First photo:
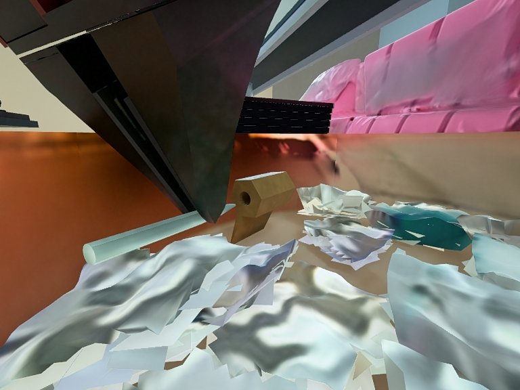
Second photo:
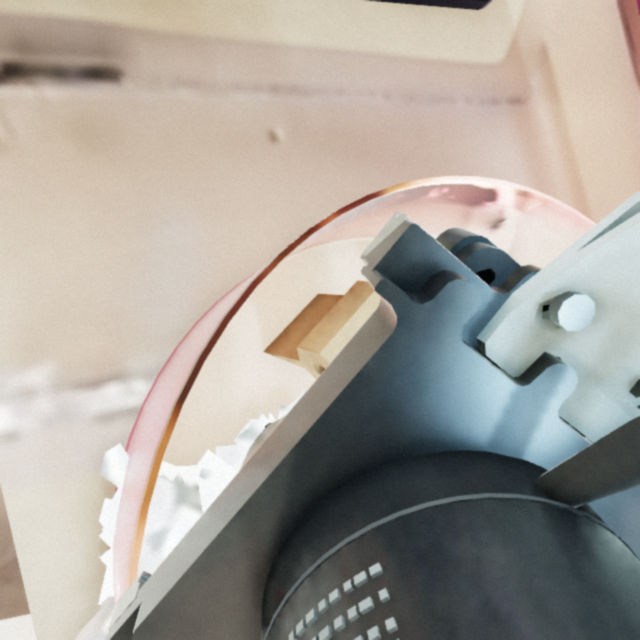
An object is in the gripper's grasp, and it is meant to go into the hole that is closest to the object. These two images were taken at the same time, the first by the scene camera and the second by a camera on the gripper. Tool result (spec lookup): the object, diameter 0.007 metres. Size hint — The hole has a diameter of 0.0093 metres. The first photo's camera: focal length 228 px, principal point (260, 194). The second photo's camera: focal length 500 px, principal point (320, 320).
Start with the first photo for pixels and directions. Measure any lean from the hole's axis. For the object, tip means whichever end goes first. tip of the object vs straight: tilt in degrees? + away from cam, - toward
+10°
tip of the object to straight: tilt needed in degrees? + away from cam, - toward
-10°
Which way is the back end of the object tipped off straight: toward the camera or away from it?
The back end is tipped toward the camera.
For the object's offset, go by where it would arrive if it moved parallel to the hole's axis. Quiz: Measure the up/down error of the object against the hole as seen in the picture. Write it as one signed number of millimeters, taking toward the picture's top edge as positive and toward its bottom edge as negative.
-2 mm
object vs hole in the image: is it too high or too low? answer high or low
low
